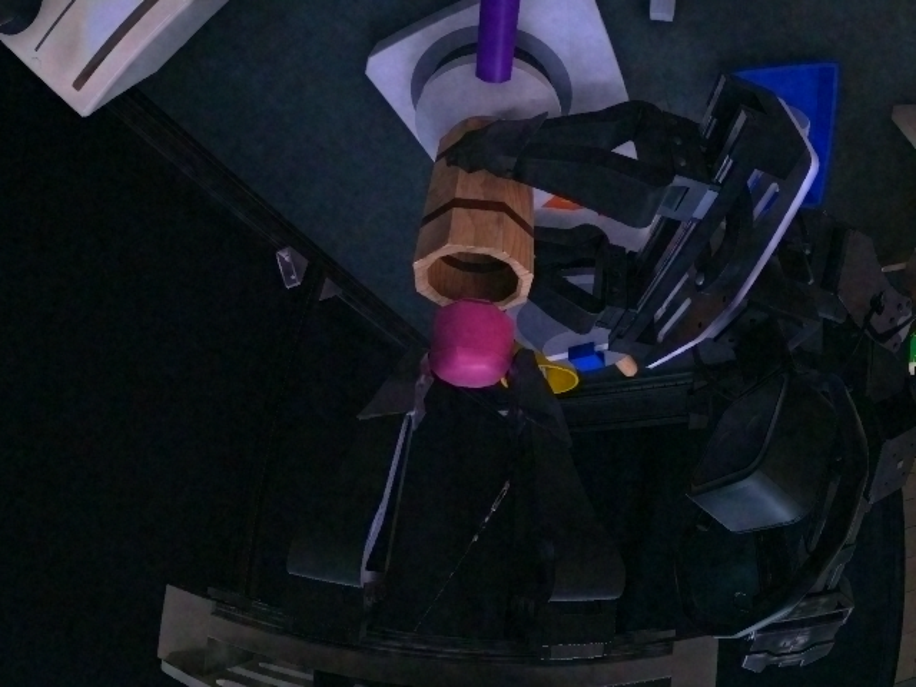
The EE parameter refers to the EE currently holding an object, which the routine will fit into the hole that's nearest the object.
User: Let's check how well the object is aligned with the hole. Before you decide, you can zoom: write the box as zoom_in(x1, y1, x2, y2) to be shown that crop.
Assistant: zoom_in(360, 230, 550, 420)
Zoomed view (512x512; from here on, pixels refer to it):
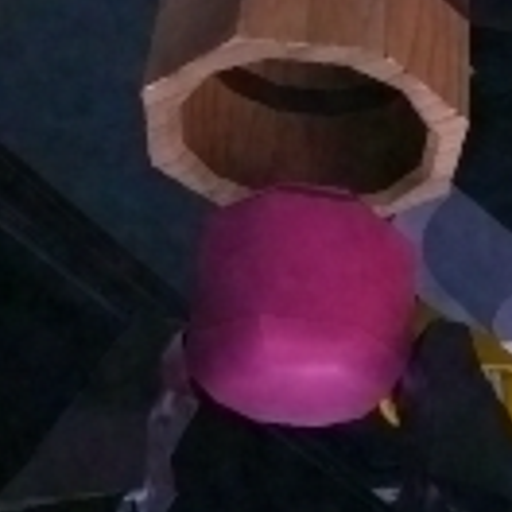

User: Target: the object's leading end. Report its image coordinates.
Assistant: x=307, y=220

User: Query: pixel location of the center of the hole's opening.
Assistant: x=301, y=144

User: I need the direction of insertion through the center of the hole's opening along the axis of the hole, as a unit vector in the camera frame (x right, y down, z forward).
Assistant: [0.10, -0.89, 0.44]

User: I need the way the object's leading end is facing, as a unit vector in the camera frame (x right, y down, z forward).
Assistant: [0.10, -0.90, 0.43]

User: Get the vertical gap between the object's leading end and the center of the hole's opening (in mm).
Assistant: 10.3

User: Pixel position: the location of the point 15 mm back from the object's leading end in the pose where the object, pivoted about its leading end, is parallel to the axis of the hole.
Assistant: x=298, y=324

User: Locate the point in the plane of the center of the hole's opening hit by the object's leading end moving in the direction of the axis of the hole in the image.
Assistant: x=313, y=155
